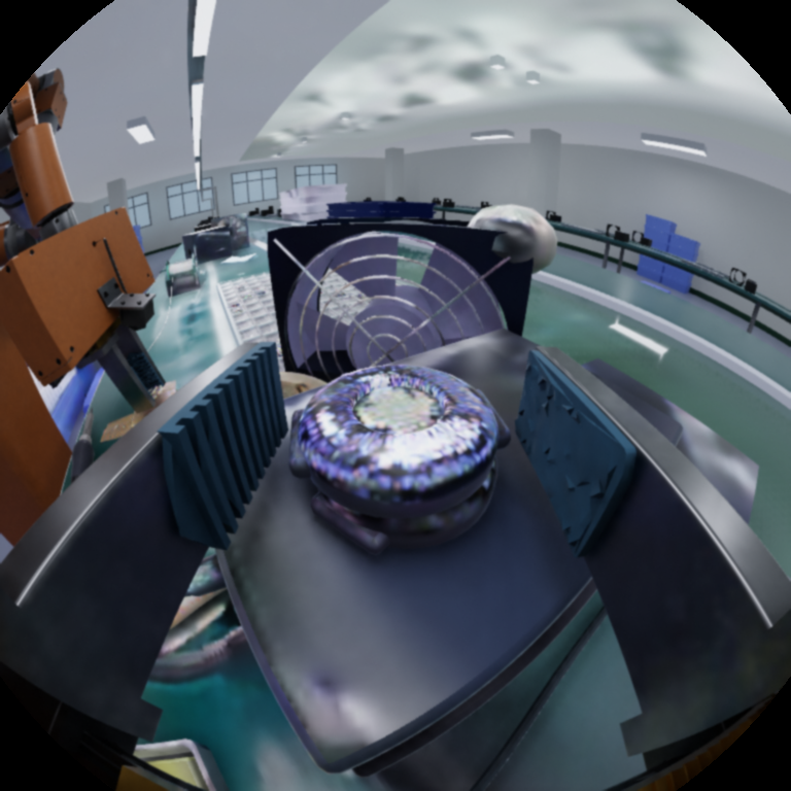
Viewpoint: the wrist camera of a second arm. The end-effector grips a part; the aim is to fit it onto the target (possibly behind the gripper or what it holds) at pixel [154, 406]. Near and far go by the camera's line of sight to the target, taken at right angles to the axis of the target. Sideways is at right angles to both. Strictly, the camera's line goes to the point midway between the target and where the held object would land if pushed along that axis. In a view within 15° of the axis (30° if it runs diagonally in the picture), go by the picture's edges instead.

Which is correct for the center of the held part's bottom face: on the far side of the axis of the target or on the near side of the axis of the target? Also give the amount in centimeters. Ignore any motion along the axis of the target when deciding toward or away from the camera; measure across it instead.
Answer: Unclear from this view: somewhere between 0.10 cm to the near side and 0.90 cm to the far side. A closer look or another angle would help.

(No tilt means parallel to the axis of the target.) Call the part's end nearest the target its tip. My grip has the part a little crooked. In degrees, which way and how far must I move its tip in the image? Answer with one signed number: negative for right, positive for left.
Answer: 18°

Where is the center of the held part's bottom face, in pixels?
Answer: [150, 396]

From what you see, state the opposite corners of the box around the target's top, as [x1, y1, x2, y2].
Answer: [130, 387, 176, 427]

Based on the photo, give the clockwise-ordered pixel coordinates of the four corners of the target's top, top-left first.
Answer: [135, 401], [176, 387], [175, 411], [130, 427]

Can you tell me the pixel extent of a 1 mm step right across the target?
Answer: 1.0

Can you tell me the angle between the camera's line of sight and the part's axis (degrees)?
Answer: 72 deg

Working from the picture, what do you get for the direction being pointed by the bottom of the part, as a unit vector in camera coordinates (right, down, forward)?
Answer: [0.28, 0.70, 0.66]

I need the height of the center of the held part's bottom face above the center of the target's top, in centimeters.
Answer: 1.00 cm

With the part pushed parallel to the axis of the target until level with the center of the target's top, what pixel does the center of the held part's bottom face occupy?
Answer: [154, 405]
